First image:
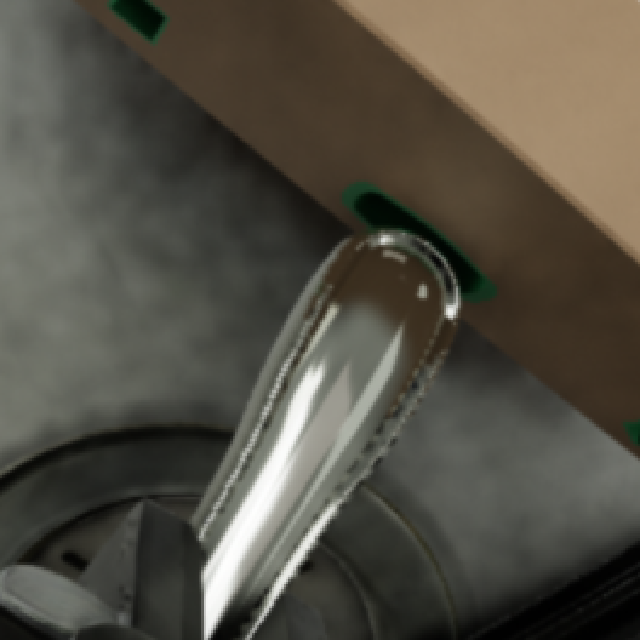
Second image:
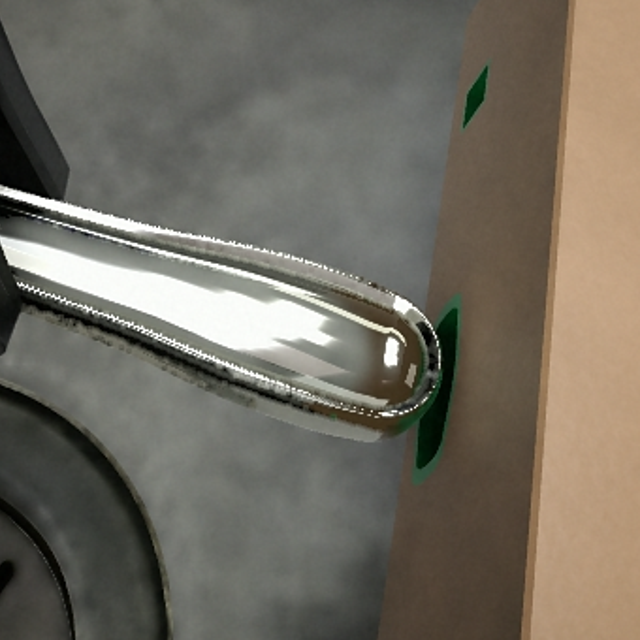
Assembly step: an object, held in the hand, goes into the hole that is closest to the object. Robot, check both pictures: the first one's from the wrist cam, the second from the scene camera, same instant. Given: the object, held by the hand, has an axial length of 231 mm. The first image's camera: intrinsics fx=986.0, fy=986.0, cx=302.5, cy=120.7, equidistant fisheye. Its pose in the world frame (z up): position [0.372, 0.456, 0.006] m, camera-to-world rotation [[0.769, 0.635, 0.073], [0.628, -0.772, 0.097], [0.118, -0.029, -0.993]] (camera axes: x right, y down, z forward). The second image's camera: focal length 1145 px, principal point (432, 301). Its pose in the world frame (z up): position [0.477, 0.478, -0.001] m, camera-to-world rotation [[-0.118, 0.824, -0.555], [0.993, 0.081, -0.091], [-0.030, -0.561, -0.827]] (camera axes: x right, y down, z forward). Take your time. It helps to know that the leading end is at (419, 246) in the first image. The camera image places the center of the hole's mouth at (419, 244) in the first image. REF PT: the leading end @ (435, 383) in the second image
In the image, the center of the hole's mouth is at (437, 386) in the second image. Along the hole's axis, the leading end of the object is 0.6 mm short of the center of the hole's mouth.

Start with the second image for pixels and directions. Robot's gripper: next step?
Tilt the object's back end 3° to the far side, pivoting on its leading end. Move the object 1 mm to the far side. Then slide it straight in.
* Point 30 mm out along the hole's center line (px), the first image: (308, 421)
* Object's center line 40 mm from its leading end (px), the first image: (276, 493)
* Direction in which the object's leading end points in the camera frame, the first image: [0.48, -0.68, 0.55]
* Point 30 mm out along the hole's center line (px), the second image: (208, 314)
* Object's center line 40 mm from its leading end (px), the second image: (124, 281)
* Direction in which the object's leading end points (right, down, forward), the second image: [0.89, 0.32, 0.32]
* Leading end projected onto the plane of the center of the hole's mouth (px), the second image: (439, 384)
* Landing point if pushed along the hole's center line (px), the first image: (421, 243)

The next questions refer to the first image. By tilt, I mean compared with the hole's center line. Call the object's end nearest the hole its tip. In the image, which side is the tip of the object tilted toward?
Left

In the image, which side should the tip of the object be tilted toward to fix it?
Right

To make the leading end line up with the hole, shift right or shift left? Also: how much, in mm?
0 mm
